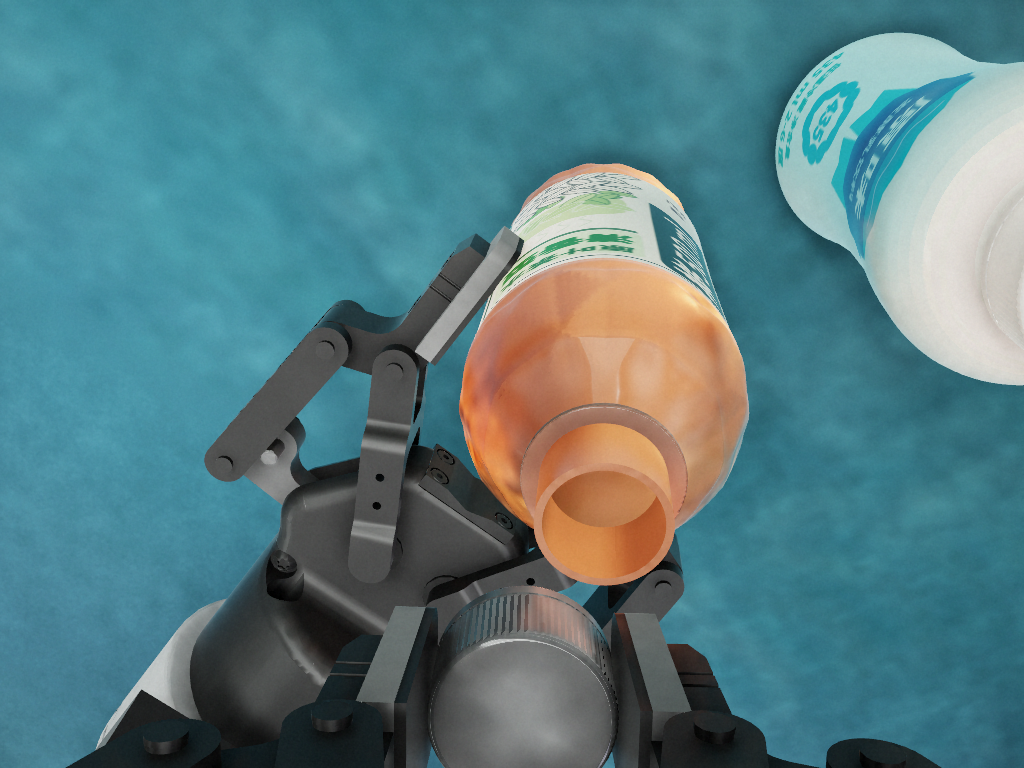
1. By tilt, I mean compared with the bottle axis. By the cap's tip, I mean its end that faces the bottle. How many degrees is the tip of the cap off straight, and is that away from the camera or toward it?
10.5°, away from the camera
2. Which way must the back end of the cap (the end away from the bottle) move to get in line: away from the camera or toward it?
Away from the camera
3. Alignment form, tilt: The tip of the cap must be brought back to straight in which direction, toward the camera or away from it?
The tip must be brought back 10.5° toward the camera.
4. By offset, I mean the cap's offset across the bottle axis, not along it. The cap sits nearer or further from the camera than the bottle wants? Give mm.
Further, 18.4 mm.
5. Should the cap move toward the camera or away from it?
toward
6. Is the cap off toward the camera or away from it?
away
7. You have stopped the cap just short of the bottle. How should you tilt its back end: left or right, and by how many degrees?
Left, 3.0°
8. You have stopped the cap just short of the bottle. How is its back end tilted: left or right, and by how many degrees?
Right, 3.0°
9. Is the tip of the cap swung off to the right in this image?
No.
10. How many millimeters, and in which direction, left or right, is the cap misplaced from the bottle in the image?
12.7 mm, left
